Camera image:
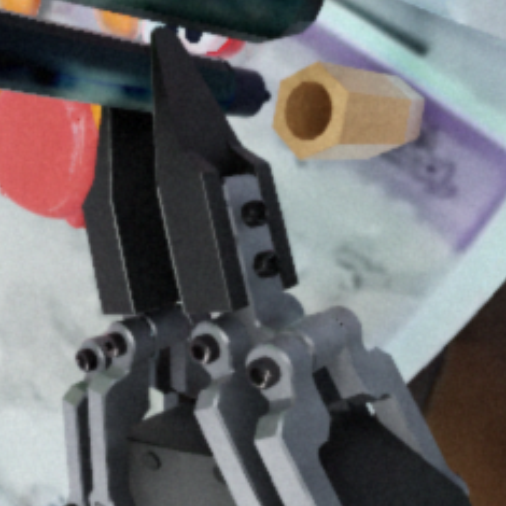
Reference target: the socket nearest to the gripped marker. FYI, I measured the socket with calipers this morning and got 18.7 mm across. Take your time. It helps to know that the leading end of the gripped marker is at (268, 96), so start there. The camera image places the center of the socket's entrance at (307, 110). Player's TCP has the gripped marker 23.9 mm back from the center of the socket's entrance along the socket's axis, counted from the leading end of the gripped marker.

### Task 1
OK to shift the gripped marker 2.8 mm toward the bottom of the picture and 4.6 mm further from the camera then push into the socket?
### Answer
Yes. It's already straight, so go ahead.
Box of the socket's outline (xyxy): [284, 80, 332, 140]
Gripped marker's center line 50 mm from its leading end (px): (117, 71)
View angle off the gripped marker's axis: 41°
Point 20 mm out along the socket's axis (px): (264, 106)
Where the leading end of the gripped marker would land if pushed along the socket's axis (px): (320, 102)
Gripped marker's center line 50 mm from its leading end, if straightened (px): (114, 74)
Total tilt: 1°
